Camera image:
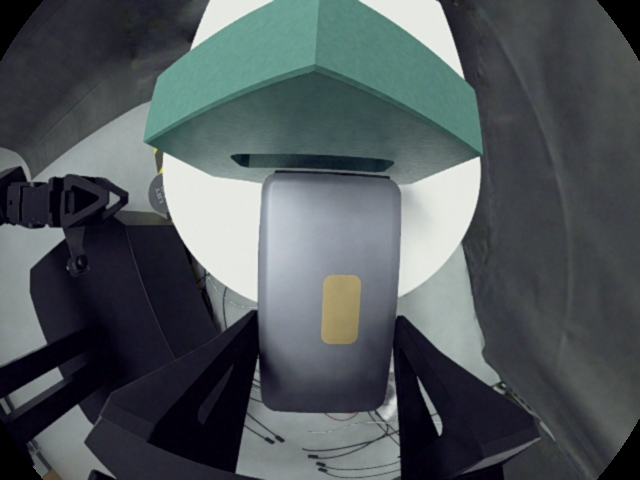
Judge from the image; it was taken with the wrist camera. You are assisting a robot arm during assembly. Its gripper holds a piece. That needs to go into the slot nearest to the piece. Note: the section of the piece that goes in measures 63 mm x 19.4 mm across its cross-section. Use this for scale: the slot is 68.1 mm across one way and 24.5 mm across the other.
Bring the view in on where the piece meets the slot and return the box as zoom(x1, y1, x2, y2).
zoom(160, 100, 540, 480)
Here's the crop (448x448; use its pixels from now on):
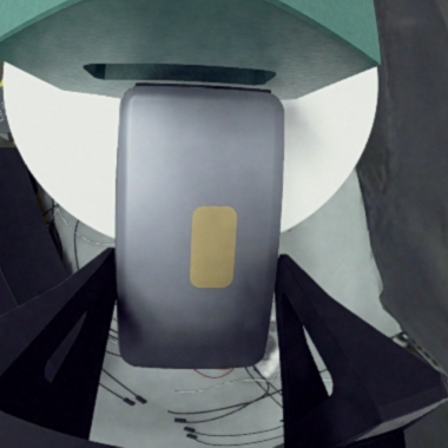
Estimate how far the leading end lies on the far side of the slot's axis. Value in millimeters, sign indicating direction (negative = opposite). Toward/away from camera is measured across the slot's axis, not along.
10.1
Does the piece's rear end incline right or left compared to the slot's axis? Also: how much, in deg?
0°
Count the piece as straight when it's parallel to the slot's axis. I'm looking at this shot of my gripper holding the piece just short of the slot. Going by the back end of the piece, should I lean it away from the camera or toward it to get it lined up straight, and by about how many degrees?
Away from the camera, 4°
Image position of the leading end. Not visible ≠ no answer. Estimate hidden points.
(203, 89)
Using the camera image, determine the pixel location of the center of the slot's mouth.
(179, 73)
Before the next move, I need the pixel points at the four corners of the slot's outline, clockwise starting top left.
(78, 64), (281, 71), (261, 86), (97, 80)
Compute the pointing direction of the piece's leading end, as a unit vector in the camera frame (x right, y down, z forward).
[0.04, -1.00, 0.01]
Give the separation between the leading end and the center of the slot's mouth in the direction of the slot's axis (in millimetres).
3.5 mm
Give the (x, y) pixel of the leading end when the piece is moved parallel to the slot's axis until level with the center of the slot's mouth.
(203, 80)
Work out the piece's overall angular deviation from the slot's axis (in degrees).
4°
